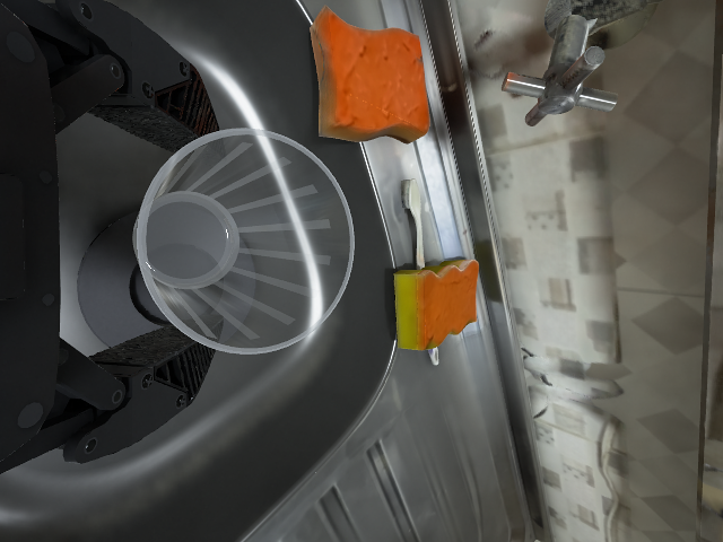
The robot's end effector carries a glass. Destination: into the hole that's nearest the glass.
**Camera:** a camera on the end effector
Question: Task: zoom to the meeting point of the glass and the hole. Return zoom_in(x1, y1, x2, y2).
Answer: zoom_in(50, 110, 320, 380)
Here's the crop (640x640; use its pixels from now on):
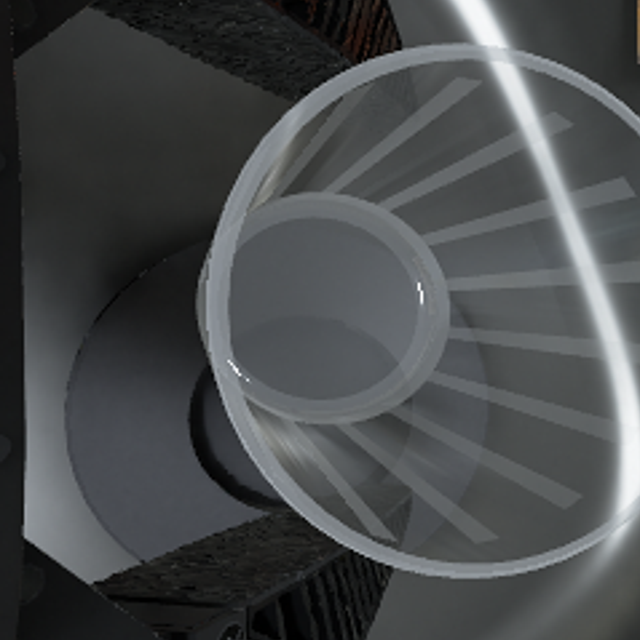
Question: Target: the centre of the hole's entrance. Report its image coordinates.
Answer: (309, 415)
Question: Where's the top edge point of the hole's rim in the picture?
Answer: (305, 315)
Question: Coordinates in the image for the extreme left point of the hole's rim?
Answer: (188, 424)
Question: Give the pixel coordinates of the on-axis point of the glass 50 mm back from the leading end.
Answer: (377, 312)
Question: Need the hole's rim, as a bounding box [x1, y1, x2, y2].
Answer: [188, 315, 412, 514]
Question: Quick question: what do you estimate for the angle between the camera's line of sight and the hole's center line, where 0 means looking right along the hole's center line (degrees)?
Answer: 13 degrees
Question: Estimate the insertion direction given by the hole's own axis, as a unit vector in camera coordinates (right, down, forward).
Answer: [-0.64, -0.06, 0.76]
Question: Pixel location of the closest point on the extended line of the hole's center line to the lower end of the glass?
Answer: (336, 426)
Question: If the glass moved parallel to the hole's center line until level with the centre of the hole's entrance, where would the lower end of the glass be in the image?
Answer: (298, 310)
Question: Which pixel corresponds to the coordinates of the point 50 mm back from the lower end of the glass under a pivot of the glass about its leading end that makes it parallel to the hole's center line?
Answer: (375, 308)
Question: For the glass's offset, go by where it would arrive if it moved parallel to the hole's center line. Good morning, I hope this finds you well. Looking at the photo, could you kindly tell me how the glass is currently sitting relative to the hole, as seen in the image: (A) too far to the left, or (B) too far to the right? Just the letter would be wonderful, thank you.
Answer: A
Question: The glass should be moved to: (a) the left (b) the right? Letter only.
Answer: b
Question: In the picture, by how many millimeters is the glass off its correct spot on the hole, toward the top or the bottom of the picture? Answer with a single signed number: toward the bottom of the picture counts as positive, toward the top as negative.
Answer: -34.9 mm
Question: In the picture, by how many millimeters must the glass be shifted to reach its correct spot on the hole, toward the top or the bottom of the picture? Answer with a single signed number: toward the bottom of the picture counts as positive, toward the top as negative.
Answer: +34.9 mm
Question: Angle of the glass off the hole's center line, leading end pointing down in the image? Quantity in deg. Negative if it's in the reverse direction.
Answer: -1
